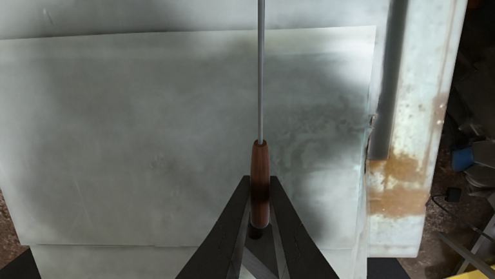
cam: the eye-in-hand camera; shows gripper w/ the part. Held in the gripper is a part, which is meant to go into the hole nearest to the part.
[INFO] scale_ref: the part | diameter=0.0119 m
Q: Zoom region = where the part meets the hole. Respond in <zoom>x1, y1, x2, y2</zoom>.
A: <zoom>220, 179, 320, 279</zoom>
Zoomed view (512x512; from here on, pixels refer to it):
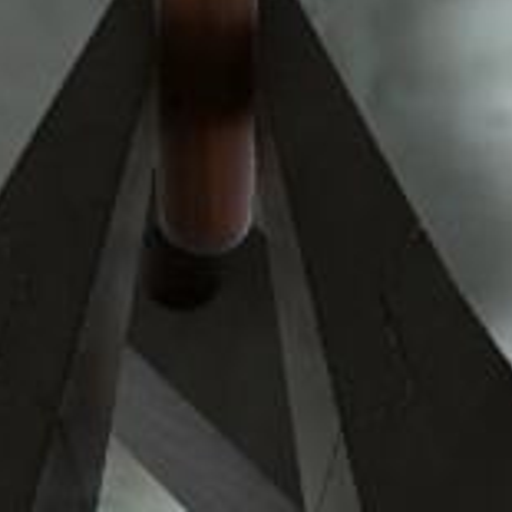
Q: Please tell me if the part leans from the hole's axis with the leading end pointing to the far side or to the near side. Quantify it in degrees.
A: 3.3° to the near side
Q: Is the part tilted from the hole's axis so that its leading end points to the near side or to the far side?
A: near side
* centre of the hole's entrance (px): (180,263)
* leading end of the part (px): (204,220)
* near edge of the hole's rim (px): (180,310)
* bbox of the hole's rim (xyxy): [133, 219, 227, 310]
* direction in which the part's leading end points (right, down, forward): [0.03, 0.76, 0.65]
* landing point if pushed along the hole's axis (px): (204,263)
